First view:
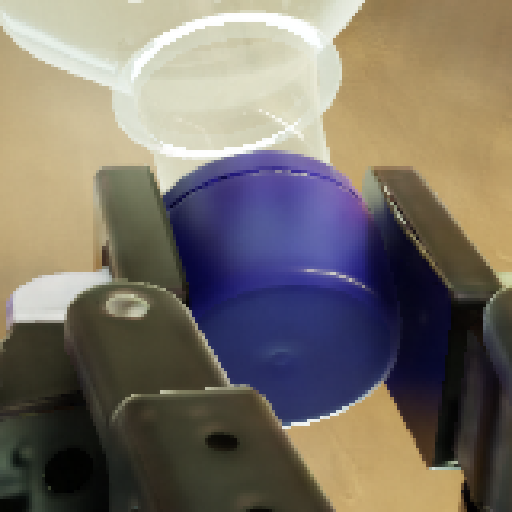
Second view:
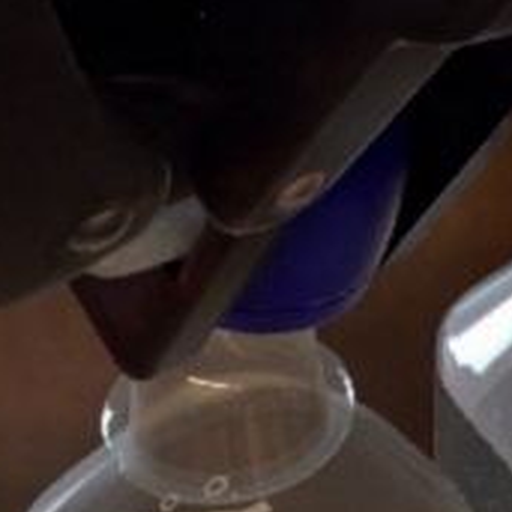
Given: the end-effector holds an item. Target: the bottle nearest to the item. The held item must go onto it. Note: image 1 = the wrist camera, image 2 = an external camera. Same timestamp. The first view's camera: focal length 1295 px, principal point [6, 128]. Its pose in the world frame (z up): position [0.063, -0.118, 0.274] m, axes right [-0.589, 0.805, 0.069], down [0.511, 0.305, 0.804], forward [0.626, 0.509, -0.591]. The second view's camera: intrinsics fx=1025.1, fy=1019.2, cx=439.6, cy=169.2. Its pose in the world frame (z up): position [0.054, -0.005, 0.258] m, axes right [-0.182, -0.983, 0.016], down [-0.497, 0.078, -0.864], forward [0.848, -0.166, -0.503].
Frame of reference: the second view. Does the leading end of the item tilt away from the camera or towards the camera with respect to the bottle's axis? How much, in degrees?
Away, 9.3°

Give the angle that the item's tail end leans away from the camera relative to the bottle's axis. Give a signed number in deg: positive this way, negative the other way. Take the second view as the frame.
-9.3

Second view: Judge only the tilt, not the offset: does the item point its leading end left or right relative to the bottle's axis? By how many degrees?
Left, 10.8°

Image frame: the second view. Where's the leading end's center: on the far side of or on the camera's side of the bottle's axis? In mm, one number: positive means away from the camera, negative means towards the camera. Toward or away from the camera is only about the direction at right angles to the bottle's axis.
-3.9

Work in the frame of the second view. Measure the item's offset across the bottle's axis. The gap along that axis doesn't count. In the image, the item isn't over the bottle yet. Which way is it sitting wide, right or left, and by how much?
Right, 4.9 mm

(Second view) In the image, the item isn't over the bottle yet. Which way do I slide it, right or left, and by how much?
Left, 4.9 mm
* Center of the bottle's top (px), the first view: [249, 197]
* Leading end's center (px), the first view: [254, 229]
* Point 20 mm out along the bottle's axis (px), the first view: [277, 327]
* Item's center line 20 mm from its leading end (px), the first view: [278, 348]
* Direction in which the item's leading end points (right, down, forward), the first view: [0.00, -0.64, 0.77]
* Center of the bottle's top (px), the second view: [217, 294]
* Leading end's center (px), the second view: [253, 249]
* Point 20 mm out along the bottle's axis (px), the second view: [201, 156]
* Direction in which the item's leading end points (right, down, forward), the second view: [-0.23, 0.78, 0.58]
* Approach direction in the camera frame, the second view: [-0.02, 0.86, 0.50]
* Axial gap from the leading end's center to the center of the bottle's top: 8.7 mm
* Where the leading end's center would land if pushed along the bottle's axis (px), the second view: [259, 308]
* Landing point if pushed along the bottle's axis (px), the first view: [242, 173]
